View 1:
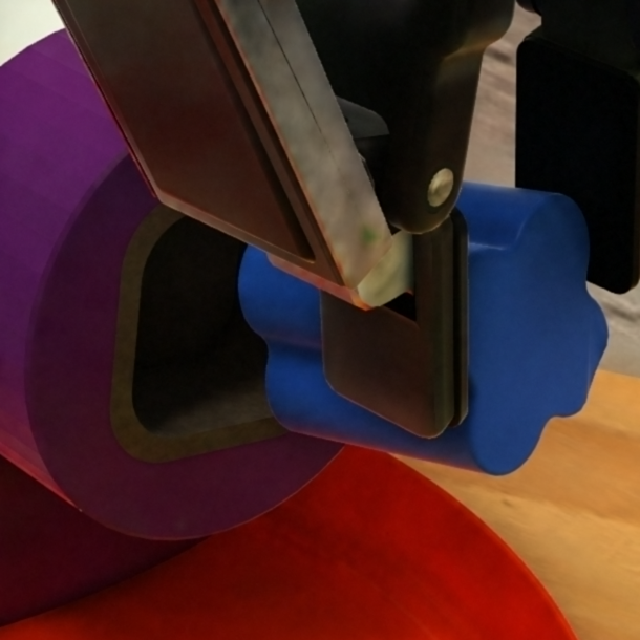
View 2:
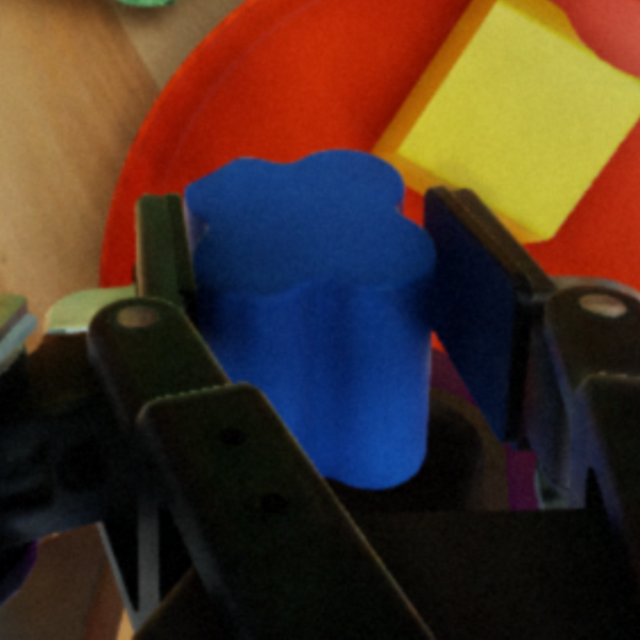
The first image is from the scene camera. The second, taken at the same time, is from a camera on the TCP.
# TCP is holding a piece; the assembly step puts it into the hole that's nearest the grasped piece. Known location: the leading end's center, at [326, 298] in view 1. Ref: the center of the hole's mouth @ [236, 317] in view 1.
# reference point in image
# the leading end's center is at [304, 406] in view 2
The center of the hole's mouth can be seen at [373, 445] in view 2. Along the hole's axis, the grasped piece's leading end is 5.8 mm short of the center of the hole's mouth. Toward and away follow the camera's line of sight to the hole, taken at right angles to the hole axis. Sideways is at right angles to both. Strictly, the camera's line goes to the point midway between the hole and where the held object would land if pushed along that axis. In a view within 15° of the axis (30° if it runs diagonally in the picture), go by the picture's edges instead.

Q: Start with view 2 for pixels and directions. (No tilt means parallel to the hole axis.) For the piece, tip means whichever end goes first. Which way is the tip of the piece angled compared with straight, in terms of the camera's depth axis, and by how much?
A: Away from the camera, 11.5°
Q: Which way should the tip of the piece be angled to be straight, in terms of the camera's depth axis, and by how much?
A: Toward the camera, 11.5°
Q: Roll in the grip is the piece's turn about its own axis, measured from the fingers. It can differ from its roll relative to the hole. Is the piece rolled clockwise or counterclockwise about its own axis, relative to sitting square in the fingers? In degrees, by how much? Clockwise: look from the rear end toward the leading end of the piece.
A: Counterclockwise, 0.9°
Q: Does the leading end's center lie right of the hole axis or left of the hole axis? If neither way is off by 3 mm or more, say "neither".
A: Left
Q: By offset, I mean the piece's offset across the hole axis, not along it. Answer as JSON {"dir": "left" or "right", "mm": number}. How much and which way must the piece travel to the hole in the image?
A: {"dir": "right", "mm": 12.4}
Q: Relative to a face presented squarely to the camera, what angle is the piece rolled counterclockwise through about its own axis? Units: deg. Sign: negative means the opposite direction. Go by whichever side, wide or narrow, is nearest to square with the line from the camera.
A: 10.1
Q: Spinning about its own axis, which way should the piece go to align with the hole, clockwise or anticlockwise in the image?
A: It should go clockwise.
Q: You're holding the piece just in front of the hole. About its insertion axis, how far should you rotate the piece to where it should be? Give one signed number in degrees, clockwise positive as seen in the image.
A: +18.5°
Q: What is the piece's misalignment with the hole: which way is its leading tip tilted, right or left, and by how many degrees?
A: Right, 9.0 degrees
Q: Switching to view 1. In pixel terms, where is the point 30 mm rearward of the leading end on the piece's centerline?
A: [479, 325]
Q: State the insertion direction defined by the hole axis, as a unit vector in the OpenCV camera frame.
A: [-0.68, -0.37, 0.64]
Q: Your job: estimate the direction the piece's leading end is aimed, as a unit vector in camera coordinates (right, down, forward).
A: [-0.80, -0.16, 0.58]
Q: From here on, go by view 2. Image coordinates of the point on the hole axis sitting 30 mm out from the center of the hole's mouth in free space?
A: [410, 294]
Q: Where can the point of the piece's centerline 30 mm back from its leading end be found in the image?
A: [303, 265]
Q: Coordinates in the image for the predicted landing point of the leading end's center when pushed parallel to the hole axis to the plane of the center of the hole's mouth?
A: [298, 435]
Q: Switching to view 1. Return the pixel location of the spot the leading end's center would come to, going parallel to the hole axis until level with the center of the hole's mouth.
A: [303, 285]
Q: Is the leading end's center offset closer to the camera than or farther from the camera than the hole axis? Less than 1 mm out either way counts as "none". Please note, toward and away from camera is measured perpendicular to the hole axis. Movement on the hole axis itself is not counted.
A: Farther
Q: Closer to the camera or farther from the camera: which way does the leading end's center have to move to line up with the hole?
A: Closer
